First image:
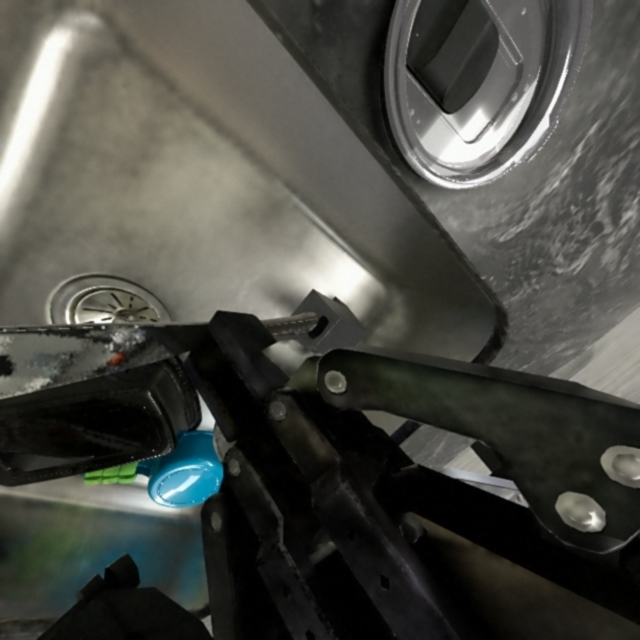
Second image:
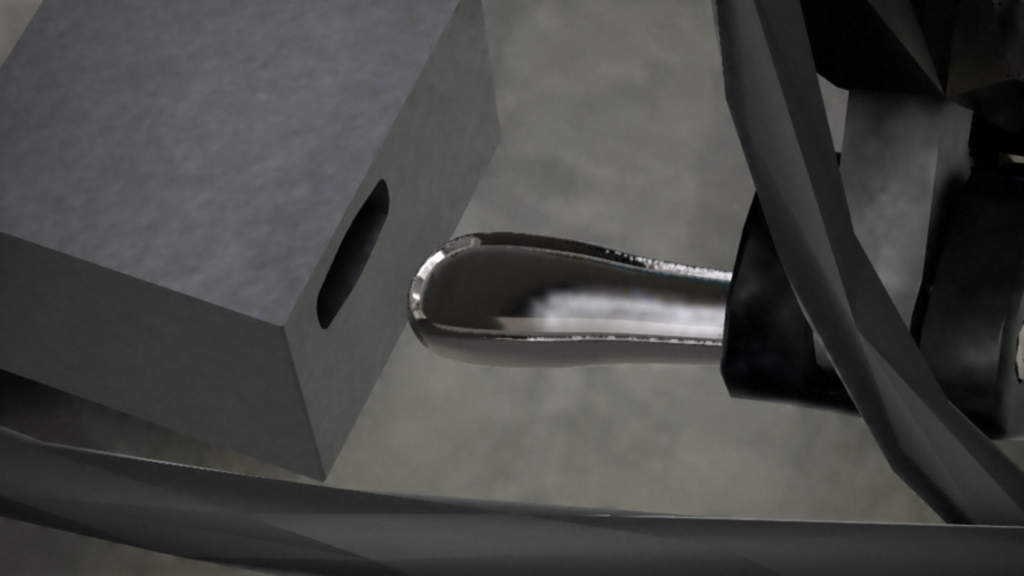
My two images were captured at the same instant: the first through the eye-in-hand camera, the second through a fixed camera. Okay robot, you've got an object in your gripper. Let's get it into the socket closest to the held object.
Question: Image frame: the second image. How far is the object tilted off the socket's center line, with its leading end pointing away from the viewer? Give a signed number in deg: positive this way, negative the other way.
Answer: 21
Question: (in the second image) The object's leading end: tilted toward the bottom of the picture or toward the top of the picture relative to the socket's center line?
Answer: Down
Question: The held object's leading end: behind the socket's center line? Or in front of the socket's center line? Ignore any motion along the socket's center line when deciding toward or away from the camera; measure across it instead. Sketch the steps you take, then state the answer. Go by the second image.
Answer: The second image: leading end at (420, 291), socket at (353, 254)
The first image: leading end at (312, 322), socket at (318, 327)
Let g be the gap along the axis, d the offset away from the second image's camera, and s the offset downward in the second image
s ≈ 2.2 mm
In the second image it looks 10.9 mm out along the axis: 0.95 g + 0.32 d = 10.9
In the first image it looks 6.0 mm out along the axis: 0.61 g + 0.79 d + 0.04 s = 6.0
Solving: g = 12.1 mm, d = -1.9 mm
Final answer: In front
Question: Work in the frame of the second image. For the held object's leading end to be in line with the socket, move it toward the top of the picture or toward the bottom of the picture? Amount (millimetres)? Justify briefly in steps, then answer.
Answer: Leading end at (420, 291), socket at (353, 254)
Gap along the axis ≈ 12.2 mm
Pushed straight in, it lands at (344, 266)
Its miss has a component of 14.8 px toward the bottom of the picture
Scale that way ≈ 6.83 px/mm
Offset = 14.8 / 6.83 = 2.2 mm
Final answer: Up, 2.2 mm
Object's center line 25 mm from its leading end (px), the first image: (301, 324)
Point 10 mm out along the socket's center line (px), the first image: (311, 325)
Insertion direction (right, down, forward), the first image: [0.56, 0.24, 0.79]
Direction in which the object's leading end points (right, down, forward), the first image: [0.31, -0.03, 0.95]
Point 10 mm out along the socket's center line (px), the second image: (415, 274)
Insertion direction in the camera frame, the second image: [-0.91, -0.30, 0.27]
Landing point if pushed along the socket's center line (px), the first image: (320, 325)
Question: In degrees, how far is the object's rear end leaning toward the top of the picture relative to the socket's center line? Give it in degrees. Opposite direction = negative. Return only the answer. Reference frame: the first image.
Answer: -9
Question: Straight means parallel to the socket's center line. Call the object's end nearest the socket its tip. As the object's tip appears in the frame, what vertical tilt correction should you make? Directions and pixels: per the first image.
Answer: Tip tilted down
